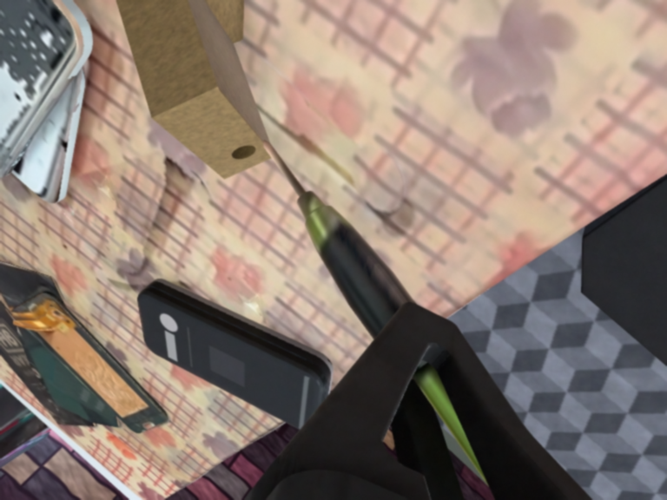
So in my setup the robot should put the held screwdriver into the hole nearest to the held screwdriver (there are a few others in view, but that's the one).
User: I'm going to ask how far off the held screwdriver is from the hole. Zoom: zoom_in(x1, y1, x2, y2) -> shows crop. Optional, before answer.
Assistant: zoom_in(190, 100, 350, 260)
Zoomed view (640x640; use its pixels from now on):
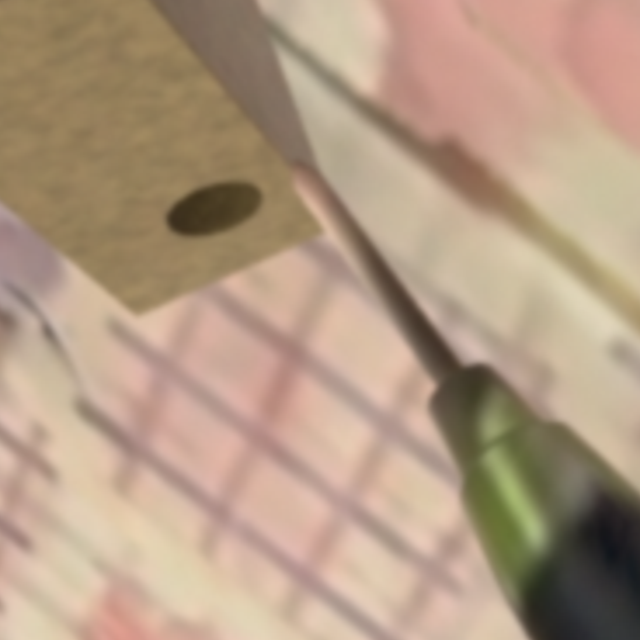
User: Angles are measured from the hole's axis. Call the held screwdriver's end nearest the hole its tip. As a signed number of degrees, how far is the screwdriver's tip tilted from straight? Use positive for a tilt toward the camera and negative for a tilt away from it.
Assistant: -13.6°
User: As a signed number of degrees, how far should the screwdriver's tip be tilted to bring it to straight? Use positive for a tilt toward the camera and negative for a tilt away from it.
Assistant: +13.6°
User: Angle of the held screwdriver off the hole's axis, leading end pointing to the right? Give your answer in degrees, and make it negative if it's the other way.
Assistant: -11.8
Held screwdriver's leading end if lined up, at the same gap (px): (221, 230)
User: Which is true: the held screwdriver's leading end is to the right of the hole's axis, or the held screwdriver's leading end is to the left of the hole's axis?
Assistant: Right
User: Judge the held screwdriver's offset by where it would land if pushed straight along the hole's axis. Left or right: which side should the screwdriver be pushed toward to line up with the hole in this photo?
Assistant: left
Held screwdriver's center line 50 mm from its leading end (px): (629, 622)
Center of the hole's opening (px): (214, 209)
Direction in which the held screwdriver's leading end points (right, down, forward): [-0.51, -0.72, 0.47]
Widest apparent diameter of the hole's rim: 99 px
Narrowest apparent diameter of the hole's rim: 48 px
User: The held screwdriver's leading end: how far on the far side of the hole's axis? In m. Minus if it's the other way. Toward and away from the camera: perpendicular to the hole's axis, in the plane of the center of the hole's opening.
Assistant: -0.0065
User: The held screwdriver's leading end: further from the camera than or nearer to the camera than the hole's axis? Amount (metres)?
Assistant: Nearer, 0.0065 m
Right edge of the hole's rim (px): (261, 193)
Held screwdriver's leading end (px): (295, 163)
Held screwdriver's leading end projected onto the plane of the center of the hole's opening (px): (287, 142)
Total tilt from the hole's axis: 18.0 deg
